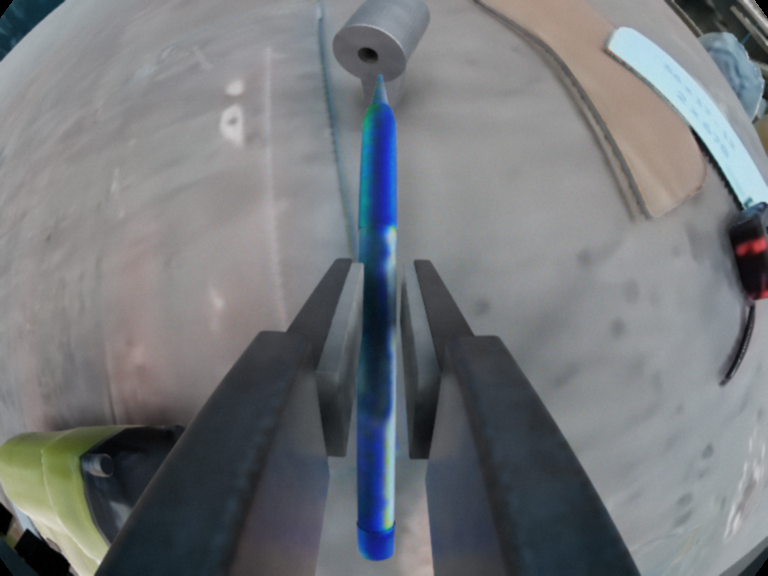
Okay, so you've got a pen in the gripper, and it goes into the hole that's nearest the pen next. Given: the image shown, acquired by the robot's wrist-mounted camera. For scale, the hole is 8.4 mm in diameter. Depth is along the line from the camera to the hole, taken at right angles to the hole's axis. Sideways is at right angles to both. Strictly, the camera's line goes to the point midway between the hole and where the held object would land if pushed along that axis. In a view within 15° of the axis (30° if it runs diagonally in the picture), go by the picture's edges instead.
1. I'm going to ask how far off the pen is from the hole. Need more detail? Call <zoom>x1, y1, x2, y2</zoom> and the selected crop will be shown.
<zoom>330, 20, 450, 140</zoom>
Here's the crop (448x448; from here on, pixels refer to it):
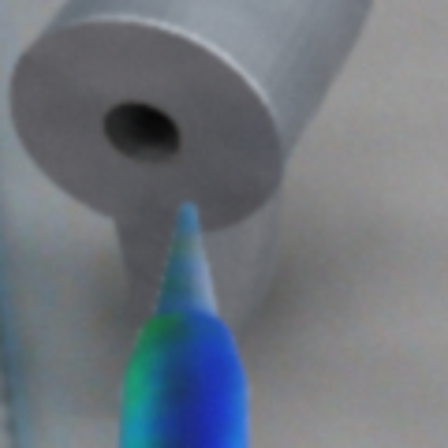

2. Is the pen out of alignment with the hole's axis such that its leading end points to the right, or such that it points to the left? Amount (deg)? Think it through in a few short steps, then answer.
Leading end at [187, 207]
20 mm back along its center line: [184, 353]
If it were straight, that would be at [112, 342]
The difference has a component of 66.7 px to the right
At about 10.83 px/mm, that's 66.7 / 10.83 = 6.2 mm
Its back end leans asin(6.2 / 20) = 18° that way, so its leading end points to the left
Answer: Left, 18°
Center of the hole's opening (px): [141, 133]
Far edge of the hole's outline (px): [128, 156]
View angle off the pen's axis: 44°
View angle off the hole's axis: 44°
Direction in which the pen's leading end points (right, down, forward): [0.01, -0.99, 0.15]
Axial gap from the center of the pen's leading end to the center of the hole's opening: 8.3 mm
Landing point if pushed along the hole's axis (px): [214, 160]
